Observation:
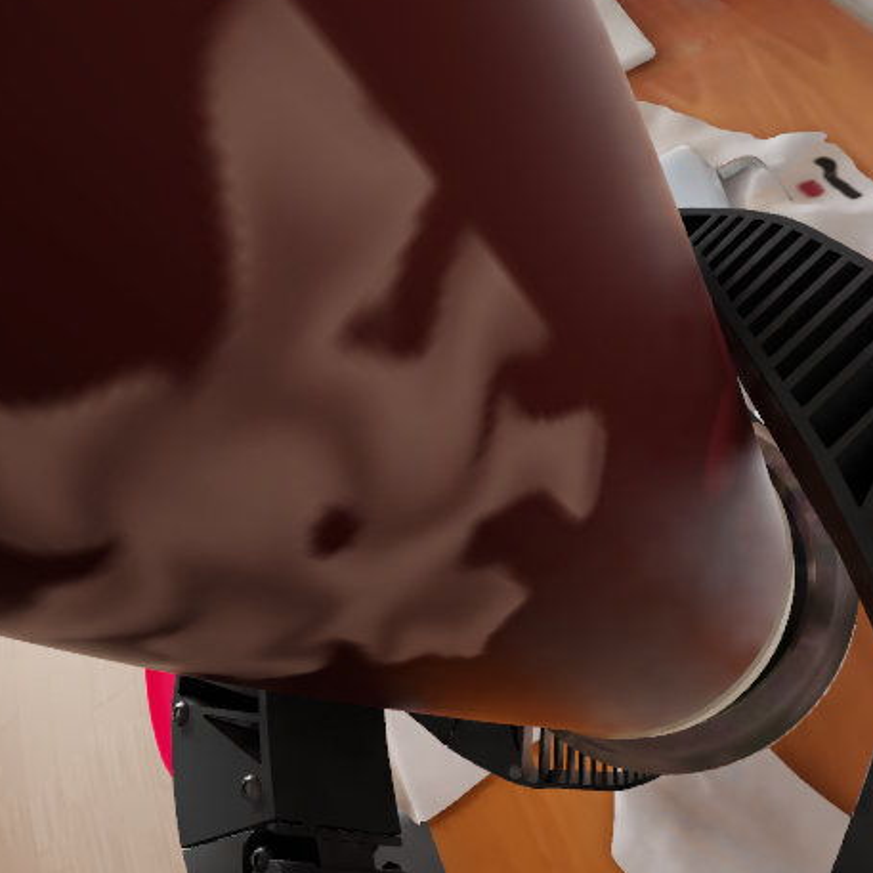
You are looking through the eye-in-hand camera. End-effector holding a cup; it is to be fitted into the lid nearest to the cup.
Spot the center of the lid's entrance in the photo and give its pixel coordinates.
(659, 573)
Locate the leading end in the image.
(641, 583)
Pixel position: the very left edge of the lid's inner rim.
(518, 584)
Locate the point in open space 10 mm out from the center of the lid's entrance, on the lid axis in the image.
(648, 561)
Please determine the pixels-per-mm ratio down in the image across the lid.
4.2
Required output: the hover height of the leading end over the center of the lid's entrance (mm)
15 mm
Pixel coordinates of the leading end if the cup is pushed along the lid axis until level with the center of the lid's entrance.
(659, 599)
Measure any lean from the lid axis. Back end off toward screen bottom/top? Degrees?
Toward screen top, 2.9°
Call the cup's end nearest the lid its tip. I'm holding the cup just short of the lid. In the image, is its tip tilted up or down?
Down
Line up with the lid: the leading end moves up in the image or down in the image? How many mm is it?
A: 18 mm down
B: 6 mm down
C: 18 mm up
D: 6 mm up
D
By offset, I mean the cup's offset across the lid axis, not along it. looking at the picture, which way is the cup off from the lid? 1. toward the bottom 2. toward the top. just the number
1
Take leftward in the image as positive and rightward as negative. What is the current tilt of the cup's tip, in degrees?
-4.5°
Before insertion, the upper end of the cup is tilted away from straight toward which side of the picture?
Left
